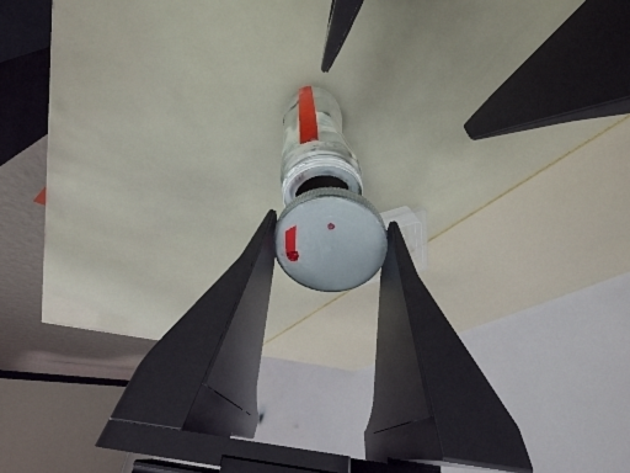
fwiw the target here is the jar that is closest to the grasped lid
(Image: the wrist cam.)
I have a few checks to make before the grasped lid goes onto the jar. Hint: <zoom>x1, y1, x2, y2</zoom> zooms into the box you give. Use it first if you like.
<zoom>230, 110, 450, 330</zoom>
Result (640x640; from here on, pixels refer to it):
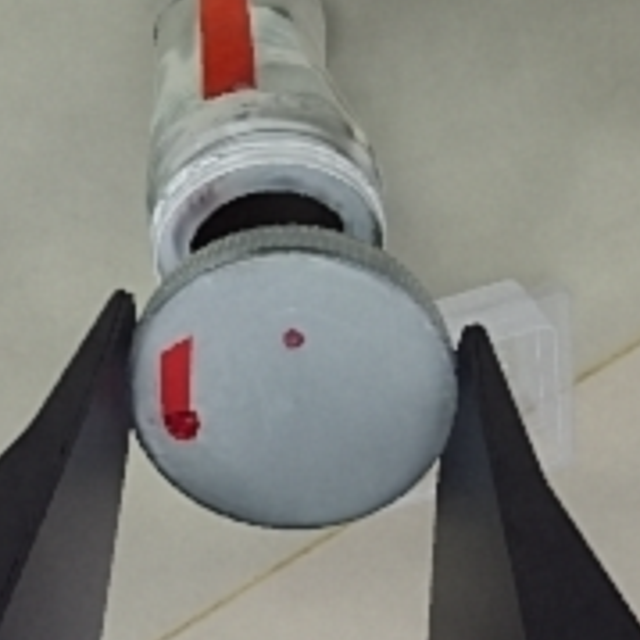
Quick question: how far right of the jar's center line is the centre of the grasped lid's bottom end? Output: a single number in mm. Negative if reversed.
0.8
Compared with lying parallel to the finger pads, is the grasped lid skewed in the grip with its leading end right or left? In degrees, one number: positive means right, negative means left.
-1
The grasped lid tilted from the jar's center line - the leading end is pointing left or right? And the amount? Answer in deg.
right, 6 deg
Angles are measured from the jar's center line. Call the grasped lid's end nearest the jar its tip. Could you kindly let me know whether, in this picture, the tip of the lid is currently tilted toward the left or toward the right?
The tip is tilted toward the right.
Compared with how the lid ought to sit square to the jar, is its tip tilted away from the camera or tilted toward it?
Away from the camera
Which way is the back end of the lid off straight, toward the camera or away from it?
Toward the camera, by 18°.
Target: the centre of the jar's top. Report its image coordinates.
x=269, y=262
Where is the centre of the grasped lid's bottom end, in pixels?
x=289, y=373
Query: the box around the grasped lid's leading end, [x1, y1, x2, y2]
[134, 221, 450, 494]
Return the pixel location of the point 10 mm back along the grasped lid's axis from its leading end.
x=287, y=406
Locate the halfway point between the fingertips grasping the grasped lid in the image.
x=301, y=332
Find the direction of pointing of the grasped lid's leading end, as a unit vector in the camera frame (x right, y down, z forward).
[0.09, -0.50, 0.86]
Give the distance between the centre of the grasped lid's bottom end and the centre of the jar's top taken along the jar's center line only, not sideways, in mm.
29.1 mm
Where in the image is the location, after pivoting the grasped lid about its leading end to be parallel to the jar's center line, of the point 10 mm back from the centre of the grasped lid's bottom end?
x=296, y=420
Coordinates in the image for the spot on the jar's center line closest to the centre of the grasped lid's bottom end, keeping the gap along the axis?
x=284, y=373
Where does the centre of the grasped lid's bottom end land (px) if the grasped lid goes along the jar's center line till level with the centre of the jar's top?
x=274, y=262
